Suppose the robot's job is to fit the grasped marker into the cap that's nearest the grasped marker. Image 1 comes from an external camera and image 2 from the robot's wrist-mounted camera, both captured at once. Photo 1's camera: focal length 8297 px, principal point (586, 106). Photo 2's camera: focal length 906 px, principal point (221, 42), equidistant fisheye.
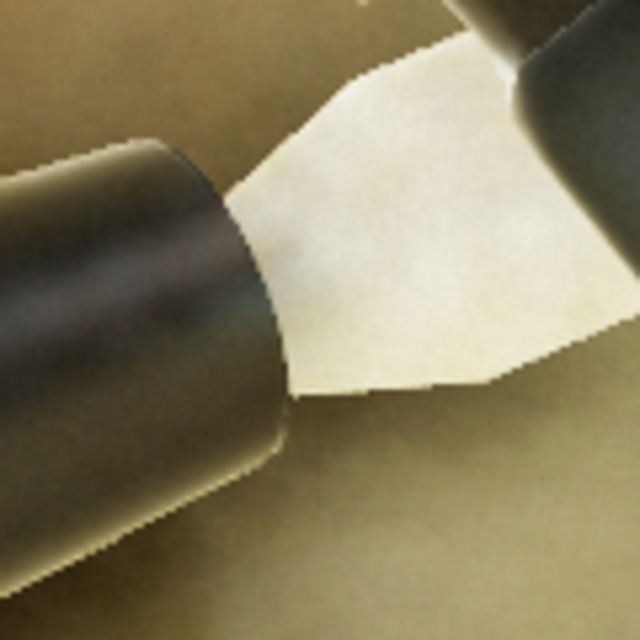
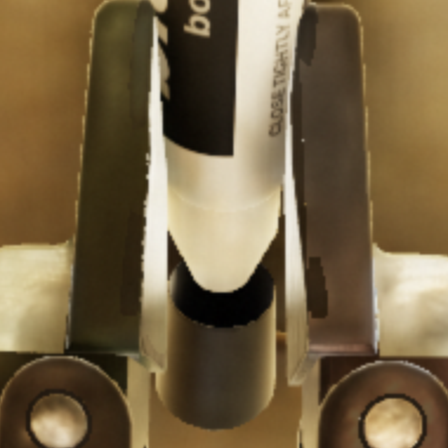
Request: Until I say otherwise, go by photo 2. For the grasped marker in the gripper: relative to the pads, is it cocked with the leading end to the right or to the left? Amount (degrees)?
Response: left, 1 degree
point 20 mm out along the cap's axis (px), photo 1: (594, 142)
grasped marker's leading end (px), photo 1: (228, 312)
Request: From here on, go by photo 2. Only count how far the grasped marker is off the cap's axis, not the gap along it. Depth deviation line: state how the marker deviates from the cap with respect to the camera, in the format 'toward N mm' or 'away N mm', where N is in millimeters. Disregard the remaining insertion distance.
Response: away 1.9 mm
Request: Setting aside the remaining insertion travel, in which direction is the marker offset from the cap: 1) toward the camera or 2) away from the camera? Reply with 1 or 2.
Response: 2
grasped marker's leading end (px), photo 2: (221, 270)
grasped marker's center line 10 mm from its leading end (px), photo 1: (423, 228)
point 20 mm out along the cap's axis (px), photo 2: (228, 182)
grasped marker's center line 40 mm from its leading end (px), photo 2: (227, 26)
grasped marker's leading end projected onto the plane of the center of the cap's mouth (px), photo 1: (194, 326)
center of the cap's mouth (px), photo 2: (221, 288)
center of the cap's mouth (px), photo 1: (198, 301)
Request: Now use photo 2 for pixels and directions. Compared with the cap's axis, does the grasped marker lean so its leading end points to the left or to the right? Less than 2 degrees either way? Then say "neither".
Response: neither
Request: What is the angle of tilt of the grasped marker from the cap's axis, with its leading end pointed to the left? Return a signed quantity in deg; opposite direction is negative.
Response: -1
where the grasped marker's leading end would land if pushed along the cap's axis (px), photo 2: (220, 278)
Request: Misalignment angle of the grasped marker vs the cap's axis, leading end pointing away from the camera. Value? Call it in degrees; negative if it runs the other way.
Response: 0
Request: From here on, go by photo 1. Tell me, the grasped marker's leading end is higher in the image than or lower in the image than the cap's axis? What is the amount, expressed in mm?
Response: lower, 0.9 mm
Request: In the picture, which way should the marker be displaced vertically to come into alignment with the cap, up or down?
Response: Up
